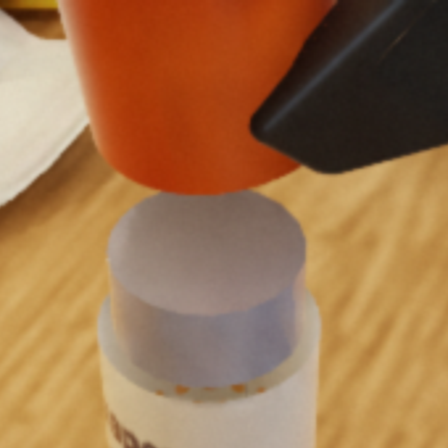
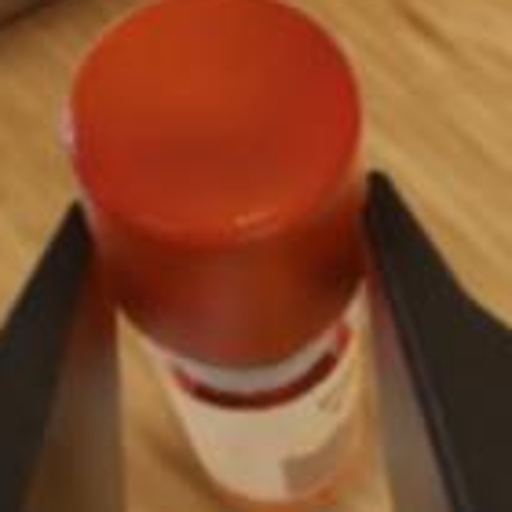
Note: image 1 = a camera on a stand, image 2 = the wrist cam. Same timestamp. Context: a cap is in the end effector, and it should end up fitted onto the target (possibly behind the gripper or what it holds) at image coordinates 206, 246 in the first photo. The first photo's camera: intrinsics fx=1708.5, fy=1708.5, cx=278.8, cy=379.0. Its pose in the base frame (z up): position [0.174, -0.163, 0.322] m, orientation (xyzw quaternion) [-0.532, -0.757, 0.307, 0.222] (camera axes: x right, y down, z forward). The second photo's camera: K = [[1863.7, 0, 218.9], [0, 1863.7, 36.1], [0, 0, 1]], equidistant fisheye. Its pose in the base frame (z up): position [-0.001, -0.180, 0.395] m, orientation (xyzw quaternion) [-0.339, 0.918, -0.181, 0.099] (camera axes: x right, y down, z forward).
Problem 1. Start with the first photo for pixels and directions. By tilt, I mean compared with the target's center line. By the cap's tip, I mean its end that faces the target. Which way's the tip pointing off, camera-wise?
Away from the camera.
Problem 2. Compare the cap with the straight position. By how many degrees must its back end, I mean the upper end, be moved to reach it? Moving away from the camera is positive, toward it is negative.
+3.1°
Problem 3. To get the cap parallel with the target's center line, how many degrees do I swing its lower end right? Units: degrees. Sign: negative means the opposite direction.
-8.0
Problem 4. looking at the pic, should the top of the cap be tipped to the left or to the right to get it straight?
right
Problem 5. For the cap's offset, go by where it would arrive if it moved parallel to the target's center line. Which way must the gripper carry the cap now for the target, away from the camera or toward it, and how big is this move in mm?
Toward the camera, 1 mm.
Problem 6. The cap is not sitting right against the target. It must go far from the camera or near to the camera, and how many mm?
Near to the camera, by 1 mm.
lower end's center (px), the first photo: (221, 106)
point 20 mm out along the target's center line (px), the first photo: (202, 96)
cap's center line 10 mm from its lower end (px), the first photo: (205, 27)
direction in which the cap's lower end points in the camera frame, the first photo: [0.13, 0.65, 0.75]
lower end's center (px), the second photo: (235, 243)
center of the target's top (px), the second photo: (241, 274)
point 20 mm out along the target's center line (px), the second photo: (231, 217)
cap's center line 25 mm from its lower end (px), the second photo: (219, 119)
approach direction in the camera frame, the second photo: [0.06, 0.40, 0.91]
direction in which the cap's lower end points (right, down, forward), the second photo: [0.06, 0.53, 0.84]
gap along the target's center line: 18 mm
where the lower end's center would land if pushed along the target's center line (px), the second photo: (243, 292)
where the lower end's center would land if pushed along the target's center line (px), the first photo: (223, 240)
